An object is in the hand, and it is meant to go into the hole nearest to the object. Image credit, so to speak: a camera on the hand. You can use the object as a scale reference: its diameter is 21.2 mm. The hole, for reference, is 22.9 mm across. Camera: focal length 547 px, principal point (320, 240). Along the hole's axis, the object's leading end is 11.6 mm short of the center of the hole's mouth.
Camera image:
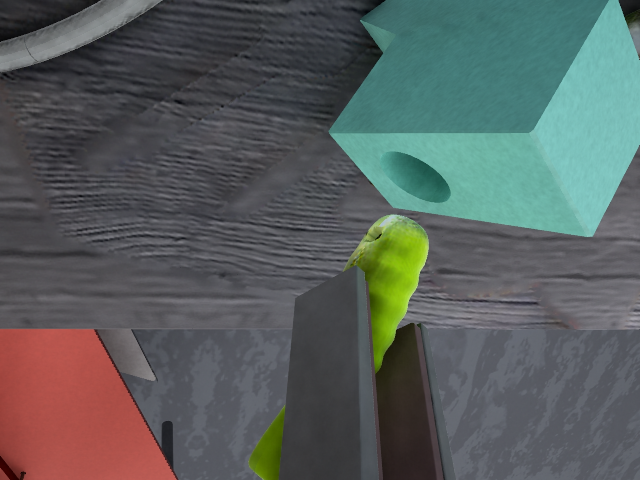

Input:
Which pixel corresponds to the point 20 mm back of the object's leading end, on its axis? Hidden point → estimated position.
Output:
(377, 284)
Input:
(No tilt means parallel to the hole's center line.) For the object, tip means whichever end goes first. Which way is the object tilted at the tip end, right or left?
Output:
Left
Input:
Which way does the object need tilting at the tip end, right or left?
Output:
Right
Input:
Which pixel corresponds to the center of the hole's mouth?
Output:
(414, 177)
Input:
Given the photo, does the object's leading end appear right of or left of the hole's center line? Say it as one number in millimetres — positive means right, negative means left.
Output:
5.3
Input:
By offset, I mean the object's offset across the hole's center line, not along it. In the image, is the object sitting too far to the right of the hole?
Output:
Yes
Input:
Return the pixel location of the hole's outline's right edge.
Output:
(449, 198)
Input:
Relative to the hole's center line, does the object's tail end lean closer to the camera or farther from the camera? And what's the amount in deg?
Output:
farther, 1°
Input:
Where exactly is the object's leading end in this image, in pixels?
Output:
(407, 223)
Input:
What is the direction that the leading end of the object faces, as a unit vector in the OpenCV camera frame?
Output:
[0.46, -0.85, 0.25]
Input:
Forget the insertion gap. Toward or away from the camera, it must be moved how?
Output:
Toward the camera
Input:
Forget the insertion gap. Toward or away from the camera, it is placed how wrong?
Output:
Too far away from the camera
